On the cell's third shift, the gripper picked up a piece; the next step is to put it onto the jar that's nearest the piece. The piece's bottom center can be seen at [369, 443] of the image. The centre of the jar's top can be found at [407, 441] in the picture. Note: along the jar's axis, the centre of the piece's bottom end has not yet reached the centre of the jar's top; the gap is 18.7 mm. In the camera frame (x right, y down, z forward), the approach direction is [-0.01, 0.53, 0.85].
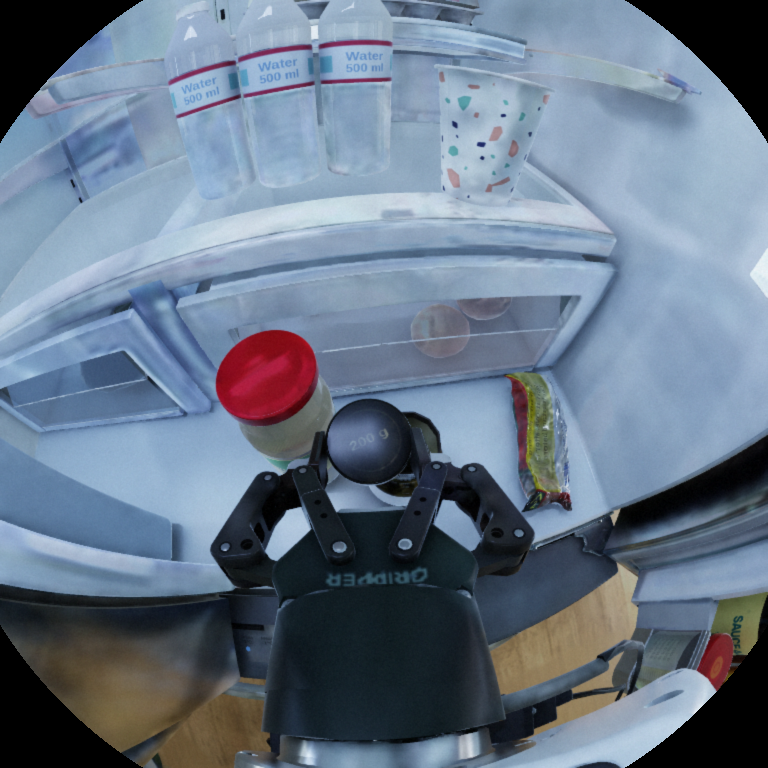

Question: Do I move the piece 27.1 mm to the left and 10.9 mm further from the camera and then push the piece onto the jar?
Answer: Not yet. That move goes the wrong way. Tilt the piece's tail end 10° further from the camera, pivoting on its bottom. Move the piece 27.1 mm to the right and 10.9 mm further from the camera. Then slide it straight on.
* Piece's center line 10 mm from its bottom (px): [369, 440]
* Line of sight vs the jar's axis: 22°
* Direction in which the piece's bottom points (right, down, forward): [-0.02, 0.37, 0.93]
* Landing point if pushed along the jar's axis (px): [370, 452]
